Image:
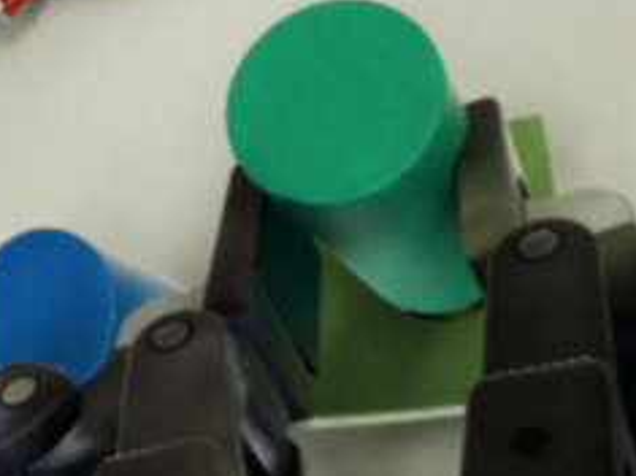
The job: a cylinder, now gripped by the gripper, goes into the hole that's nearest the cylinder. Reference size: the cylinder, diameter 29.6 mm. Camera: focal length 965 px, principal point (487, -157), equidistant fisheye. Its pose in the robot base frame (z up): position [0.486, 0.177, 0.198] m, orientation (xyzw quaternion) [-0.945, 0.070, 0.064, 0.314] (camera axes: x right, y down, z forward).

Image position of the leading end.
(435, 236)
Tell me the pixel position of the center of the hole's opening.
(443, 241)
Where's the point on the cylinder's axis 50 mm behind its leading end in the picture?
(354, 128)
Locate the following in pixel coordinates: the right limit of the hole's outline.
(525, 238)
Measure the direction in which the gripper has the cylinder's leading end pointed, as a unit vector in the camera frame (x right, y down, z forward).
[0.18, 0.64, 0.75]
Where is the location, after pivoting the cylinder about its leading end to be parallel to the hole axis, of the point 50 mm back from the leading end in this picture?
(357, 152)
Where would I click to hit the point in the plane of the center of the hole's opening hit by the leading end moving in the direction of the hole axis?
(442, 243)
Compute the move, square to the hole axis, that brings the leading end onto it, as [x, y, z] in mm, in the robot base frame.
[0.1, 0.3, 0.0]
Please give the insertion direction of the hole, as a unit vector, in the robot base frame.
[0.00, 0.00, -1.00]
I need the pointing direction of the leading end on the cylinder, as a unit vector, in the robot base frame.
[0.00, -0.07, -1.00]
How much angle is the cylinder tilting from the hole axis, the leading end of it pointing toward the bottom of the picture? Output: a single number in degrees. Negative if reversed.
4.0
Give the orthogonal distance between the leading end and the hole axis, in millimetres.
0.3 mm
